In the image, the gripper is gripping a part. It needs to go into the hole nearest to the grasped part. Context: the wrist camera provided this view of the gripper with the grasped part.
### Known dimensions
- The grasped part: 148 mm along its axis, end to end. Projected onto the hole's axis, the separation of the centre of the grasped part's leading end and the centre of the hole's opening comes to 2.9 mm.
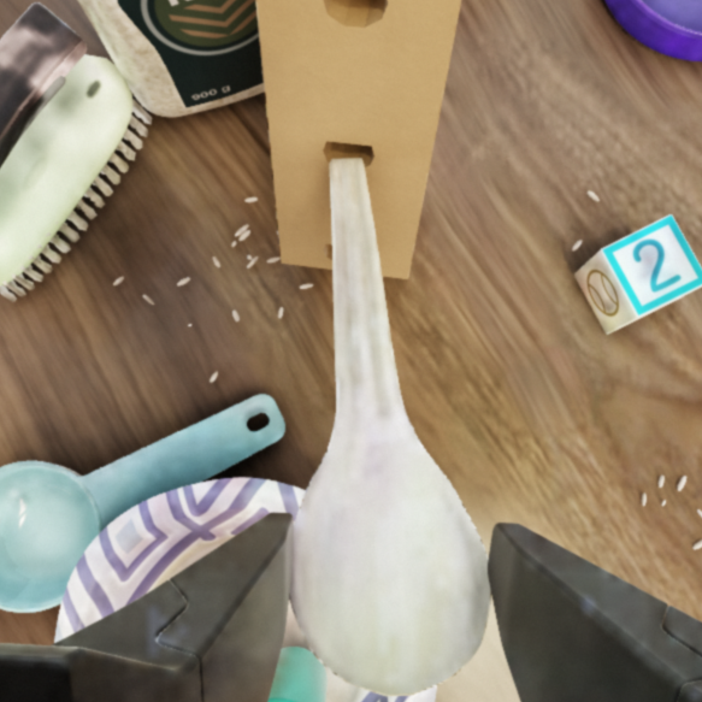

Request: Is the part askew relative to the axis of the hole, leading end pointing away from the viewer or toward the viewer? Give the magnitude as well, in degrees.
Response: Away, 9 degrees
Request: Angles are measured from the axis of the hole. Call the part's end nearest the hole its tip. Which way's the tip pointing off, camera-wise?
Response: Away from the camera.
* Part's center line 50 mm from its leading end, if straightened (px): [317, 299]
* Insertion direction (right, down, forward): [0.18, -0.90, 0.39]
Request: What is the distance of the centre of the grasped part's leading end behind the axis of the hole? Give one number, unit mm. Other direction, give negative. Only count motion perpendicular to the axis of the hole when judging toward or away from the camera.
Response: 0
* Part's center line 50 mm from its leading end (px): [358, 283]
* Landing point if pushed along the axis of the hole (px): [347, 156]
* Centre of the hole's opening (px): [348, 156]
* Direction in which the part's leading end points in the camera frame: [-0.03, -0.85, 0.52]
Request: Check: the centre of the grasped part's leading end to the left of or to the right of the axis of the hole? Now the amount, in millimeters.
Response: 0 mm
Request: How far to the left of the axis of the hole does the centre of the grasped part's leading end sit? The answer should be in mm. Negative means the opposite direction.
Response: 0
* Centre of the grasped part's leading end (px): [346, 163]
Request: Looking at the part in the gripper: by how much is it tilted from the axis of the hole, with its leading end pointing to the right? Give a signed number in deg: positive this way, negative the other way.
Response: -11
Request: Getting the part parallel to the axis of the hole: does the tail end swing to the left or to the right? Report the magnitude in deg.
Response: Left, 11 degrees
